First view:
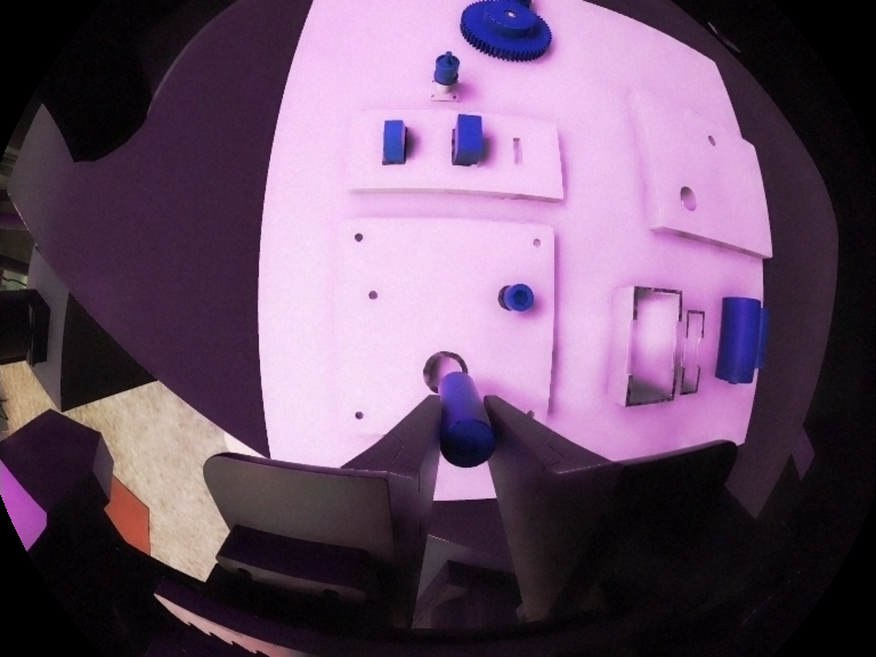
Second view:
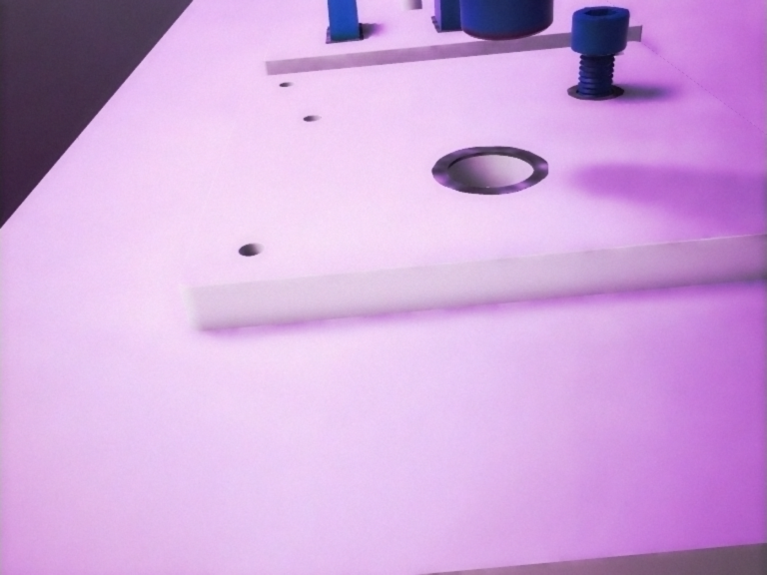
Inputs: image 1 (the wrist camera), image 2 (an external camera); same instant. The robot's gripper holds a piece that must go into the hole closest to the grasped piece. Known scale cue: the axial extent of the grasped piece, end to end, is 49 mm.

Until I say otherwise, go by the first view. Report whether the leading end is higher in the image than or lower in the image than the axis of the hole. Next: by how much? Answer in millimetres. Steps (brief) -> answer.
Leading end at (457, 389), hole at (445, 373)
Gap along the axis ≈ 26.7 mm
Pushed straight in, it lands at (451, 375)
Its miss has a component of 1.5 px toward the bottom of the picture
Scale that way ≈ 1.96 px/mm
Offset = 1.5 / 1.96 = 0.8 mm
Final answer: 0.8 mm lower

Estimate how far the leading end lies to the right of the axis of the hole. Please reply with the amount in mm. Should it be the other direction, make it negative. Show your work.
Leading end at (457, 389), hole at (445, 373)
Gap along the axis ≈ 26.7 mm
Pushed straight in, it lands at (451, 375)
Its miss has a component of 5.4 px to the right
Scale that way ≈ 2.01 px/mm
Offset = 5.4 / 2.01 = 2.7 mm
Final answer: 2.7

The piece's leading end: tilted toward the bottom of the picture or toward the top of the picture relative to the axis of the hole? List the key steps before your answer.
Leading end at (457, 389)
30 mm back along its center line: (462, 417)
If it were straight, that would be at (467, 412)
The difference has a component of 5.1 px toward the bottom of the picture
At about 2.85 px/mm, that's 5.1 / 2.85 = 1.8 mm
Its back end leans asin(1.8 / 30) = 3° that way, so its leading end points toward the top of the picture
Final answer: Up
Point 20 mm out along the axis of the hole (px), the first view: (449, 383)
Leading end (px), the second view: (506, 25)
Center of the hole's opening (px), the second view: (490, 168)
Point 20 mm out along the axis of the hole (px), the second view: (490, 65)
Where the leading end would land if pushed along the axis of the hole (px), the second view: (504, 168)

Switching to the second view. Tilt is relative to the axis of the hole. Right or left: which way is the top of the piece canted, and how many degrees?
Left, 2 degrees
